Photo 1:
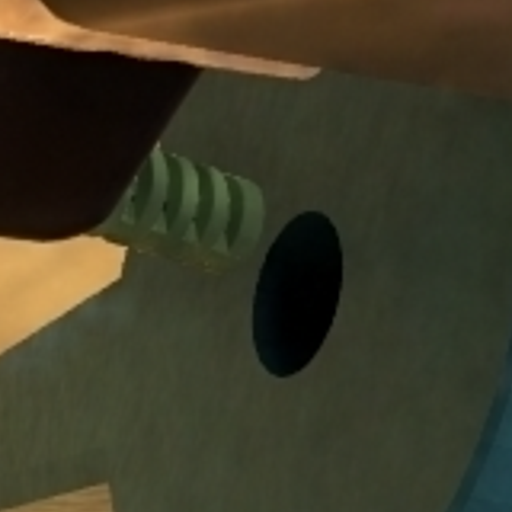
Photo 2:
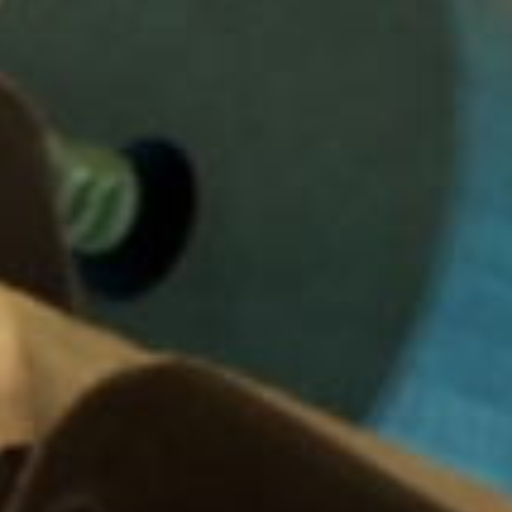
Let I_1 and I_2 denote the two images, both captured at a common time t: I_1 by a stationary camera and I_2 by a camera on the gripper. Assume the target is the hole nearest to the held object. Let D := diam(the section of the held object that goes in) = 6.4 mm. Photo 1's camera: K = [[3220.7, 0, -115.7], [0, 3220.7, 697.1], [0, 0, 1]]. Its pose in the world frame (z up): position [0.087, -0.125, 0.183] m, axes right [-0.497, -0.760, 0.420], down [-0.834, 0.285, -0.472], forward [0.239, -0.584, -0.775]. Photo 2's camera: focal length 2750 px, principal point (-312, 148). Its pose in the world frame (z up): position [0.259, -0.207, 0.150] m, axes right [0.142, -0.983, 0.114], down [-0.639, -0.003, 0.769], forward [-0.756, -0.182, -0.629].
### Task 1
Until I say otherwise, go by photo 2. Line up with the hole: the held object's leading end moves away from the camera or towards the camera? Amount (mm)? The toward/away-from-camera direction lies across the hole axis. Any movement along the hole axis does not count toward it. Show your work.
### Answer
Photo 2: leading end at (101, 202), hole at (133, 219)
Photo 1: leading end at (235, 228), hole at (296, 294)
Let g be the gap along the axis, d the offset away from photo 2's camera, and s the offset downward in photo 2
s ≈ -0.2 mm
In photo 2 it looks 2.0 mm out along the axis: 0.77 g + 0.64 d = 2.0
In photo 1 it looks -2.9 mm across the axis (down is positive): 0.99 d + 0.14 s = -2.9
Solving: g = 5.0 mm, d = -2.9 mm
Answer: Away, 2.9 mm
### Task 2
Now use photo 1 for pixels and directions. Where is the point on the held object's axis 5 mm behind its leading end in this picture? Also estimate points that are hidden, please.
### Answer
(166, 206)
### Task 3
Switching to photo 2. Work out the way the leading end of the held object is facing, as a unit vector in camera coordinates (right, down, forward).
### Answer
[0.79, 0.20, 0.58]
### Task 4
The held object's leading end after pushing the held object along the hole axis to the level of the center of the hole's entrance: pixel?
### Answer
(166, 228)
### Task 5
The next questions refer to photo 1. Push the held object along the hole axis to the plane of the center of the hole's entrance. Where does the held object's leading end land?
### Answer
(309, 245)
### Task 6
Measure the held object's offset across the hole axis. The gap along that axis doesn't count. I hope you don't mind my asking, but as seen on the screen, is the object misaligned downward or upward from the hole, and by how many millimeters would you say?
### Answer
Upward, 2.9 mm
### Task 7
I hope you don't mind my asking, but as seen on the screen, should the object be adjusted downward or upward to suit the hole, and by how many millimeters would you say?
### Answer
Downward, 2.9 mm
